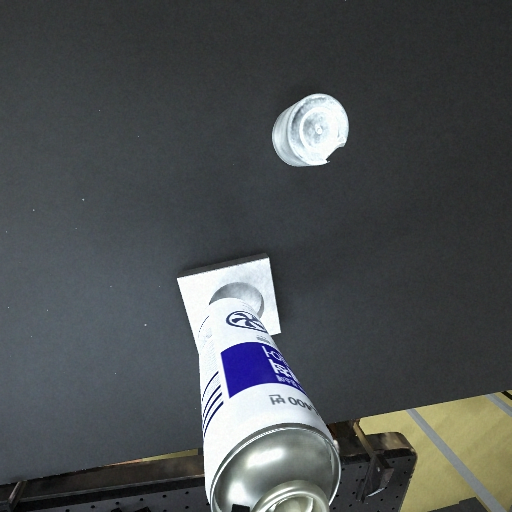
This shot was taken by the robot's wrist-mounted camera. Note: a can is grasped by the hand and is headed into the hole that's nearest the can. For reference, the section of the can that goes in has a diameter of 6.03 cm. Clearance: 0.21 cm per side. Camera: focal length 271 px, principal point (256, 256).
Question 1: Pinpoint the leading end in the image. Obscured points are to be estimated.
(228, 324)
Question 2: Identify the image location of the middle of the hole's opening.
(236, 308)
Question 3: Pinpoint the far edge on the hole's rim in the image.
(241, 331)
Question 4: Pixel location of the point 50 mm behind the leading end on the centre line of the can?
(235, 349)
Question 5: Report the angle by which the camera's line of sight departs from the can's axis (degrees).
25°
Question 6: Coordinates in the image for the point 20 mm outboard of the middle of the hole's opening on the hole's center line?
(239, 317)
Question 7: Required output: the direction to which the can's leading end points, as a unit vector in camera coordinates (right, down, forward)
[-0.23, -0.17, 0.96]
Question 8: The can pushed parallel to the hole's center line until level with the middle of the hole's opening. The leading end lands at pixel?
(225, 307)
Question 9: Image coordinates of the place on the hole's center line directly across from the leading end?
(241, 324)
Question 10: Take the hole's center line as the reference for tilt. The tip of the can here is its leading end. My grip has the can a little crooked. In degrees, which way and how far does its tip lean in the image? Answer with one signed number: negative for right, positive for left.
3°
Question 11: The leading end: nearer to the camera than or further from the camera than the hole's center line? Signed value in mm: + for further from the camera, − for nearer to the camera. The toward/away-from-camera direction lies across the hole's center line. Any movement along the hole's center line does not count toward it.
-4
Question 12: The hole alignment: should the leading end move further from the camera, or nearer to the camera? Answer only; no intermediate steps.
Further
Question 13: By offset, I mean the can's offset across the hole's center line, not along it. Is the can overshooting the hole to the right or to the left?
left
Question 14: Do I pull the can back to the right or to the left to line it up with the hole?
right
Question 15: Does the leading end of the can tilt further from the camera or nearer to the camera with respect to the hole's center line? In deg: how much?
Further, 7°
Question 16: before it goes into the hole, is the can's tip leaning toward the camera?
no
